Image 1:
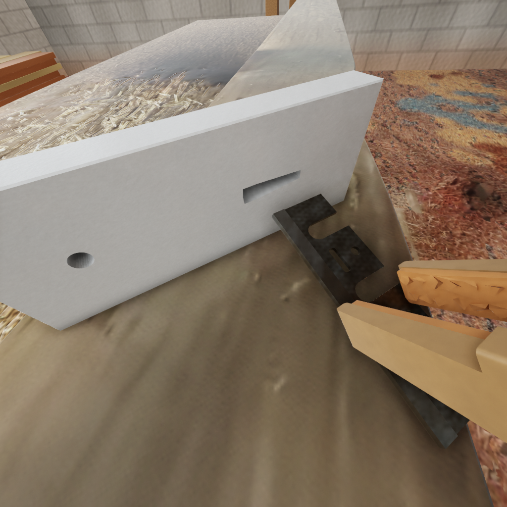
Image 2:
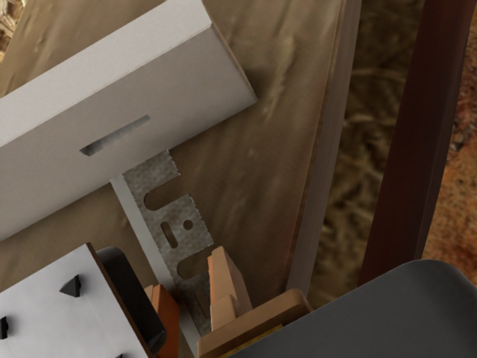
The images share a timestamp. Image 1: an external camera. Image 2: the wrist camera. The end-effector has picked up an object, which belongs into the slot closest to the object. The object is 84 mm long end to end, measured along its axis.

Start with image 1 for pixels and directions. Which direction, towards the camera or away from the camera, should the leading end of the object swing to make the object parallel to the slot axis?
away

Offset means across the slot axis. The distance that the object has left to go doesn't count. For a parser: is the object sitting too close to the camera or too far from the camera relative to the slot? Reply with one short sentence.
It is too far from the camera.

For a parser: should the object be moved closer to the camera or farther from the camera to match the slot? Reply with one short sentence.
It should be moved closer to the camera.

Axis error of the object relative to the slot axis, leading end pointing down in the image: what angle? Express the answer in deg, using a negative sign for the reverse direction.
-7.9

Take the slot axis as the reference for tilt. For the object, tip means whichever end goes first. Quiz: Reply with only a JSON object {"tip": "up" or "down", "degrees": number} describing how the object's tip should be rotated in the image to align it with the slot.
{"tip": "down", "degrees": 7.9}
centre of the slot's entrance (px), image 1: (272, 185)
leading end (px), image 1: (296, 205)
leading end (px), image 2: (138, 164)
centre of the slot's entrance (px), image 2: (116, 135)
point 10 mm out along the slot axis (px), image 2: (124, 157)
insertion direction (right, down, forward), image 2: [-0.39, -0.85, 0.35]
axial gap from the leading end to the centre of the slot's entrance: 1.39 cm
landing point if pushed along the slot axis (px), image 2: (126, 134)
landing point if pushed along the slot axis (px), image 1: (278, 188)
